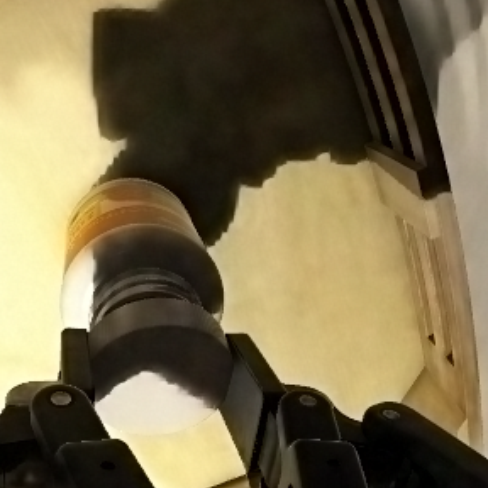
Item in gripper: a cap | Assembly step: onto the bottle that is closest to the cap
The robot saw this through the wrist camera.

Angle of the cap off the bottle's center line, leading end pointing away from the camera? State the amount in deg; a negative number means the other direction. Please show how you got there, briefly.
If it were straight, the cap would be seen about 31° from end-on
It's seen about 42° from end-on
Its rear end leans 42 - 31 = 11° farther from the camera, so its leading end points closer to the camera
Answer: -11

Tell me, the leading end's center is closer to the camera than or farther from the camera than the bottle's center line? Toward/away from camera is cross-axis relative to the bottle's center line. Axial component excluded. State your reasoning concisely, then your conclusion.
Leading end at (154, 357), bottle at (150, 344)
Gap along the axis ≈ 17.3 mm
Pushed straight on, it lands at (148, 328)
Its miss has a component of 15.4 px closer to the camera
Scale that way ≈ 2.92 px/mm
Offset = 15.4 / 2.92 = 5.3 mm
Answer: Closer
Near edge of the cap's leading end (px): (142, 299)
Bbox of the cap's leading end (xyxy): [80, 297, 226, 409]
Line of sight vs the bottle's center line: 29 deg
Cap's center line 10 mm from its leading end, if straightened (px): (158, 376)
